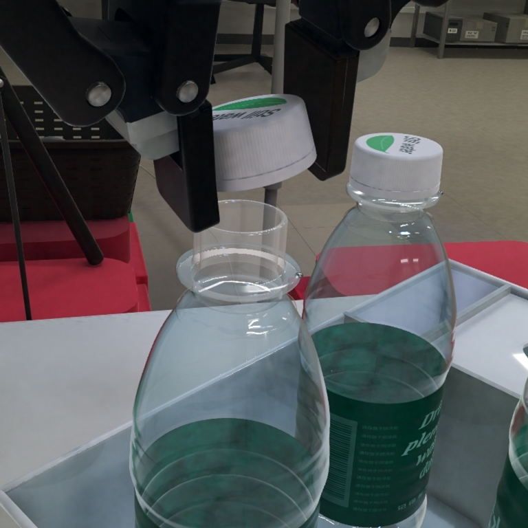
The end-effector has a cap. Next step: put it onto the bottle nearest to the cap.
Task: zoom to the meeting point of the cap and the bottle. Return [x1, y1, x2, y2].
[170, 90, 370, 290]
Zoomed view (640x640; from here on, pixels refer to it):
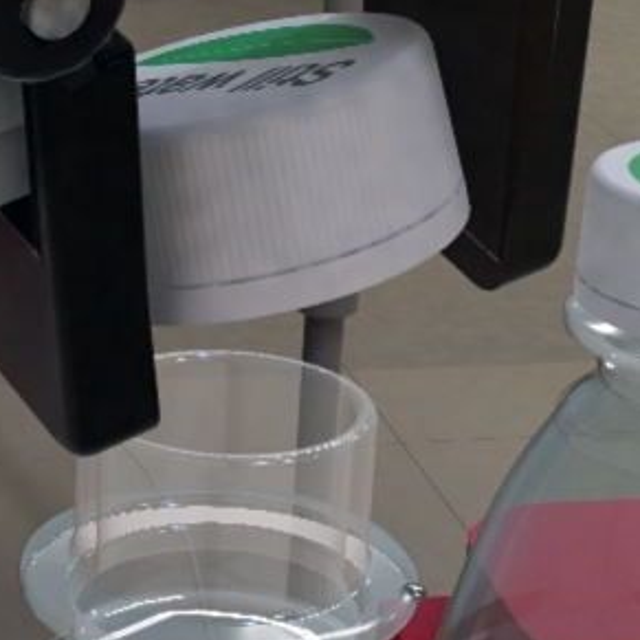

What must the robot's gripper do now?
Tilt the cap's top 15 deg right, pivoting on its leading end. Shift the cap 3.2 mm left and 1.3 mm towards the camera. Then guide it straight on.
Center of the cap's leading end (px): [273, 249]
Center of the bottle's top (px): [227, 400]
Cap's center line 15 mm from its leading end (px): [233, 72]
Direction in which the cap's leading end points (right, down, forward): [0.21, 0.88, 0.42]
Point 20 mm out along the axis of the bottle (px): [238, 169]
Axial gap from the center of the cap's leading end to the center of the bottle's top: 13.0 mm
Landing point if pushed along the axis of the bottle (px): [265, 397]
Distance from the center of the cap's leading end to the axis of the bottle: 3.5 mm
